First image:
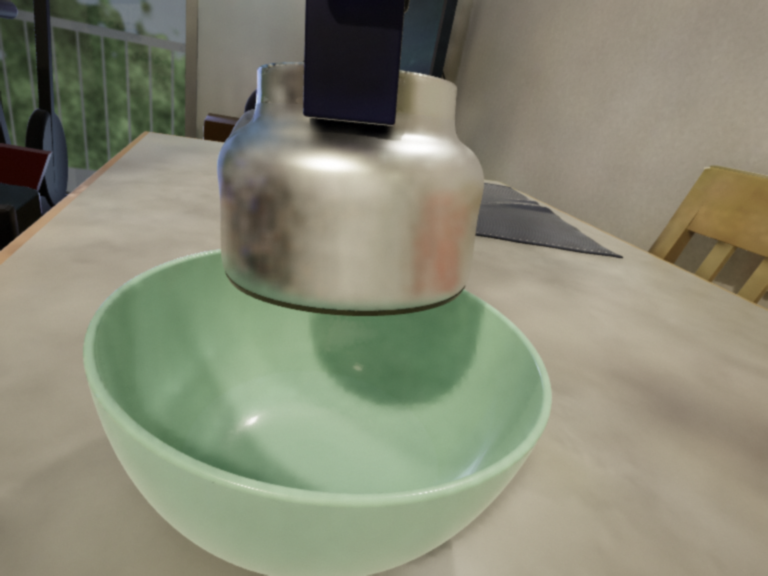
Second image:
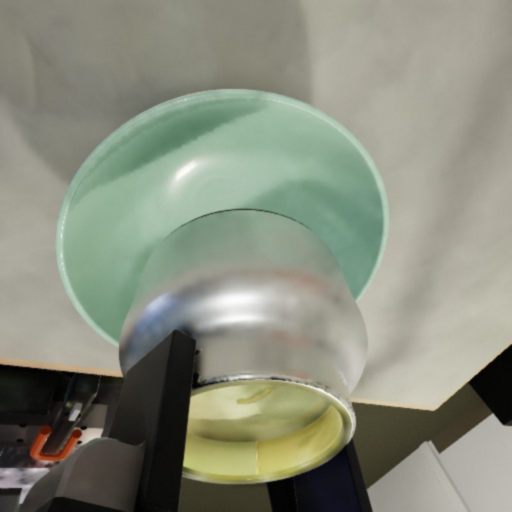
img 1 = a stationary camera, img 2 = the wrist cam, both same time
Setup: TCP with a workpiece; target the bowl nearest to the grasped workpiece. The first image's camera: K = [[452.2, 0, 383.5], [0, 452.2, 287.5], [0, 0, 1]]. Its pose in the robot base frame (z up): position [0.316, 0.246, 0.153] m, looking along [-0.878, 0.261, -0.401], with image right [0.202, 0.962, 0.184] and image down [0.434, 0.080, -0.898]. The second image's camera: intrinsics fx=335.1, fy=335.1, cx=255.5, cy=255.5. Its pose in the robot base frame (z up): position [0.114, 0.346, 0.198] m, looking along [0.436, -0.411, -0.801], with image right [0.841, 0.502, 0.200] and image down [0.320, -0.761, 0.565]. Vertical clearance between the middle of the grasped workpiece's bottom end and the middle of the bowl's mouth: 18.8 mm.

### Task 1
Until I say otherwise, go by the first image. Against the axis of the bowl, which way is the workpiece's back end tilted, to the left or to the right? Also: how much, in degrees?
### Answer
left, 6°
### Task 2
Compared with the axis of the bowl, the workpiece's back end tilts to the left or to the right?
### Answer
left
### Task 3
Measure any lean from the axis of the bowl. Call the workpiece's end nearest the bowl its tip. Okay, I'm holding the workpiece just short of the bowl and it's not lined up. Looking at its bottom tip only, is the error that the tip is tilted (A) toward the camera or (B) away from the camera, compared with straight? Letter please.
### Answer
A
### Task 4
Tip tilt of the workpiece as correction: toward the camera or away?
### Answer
As correction, the tip should be tilted 6° away from the camera.
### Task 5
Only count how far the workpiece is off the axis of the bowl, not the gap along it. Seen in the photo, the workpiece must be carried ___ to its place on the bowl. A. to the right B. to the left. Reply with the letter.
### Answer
B
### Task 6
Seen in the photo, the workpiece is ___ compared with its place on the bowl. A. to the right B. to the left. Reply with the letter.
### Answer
A
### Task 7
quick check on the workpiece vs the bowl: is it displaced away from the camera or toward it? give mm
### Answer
away from the camera, 1.7 mm
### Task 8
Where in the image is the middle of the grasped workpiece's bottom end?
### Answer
(348, 272)
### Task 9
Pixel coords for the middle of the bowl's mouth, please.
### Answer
(337, 321)
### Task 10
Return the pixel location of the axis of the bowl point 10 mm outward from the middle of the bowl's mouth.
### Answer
(341, 296)
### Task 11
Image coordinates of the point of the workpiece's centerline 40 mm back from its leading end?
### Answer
(355, 150)
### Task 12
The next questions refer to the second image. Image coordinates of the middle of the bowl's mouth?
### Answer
(237, 268)
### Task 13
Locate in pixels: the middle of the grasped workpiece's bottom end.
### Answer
(242, 291)
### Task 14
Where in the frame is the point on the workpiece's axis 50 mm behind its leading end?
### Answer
(247, 404)
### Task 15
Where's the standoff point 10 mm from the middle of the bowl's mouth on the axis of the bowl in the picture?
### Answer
(240, 281)
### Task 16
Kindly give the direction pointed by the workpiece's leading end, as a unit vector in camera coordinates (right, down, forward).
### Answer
[-0.06, -0.59, 0.81]
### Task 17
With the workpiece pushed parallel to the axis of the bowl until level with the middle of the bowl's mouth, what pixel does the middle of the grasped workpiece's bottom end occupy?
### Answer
(236, 265)
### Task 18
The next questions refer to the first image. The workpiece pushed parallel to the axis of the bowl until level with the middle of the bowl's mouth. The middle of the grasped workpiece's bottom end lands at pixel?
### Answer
(340, 319)
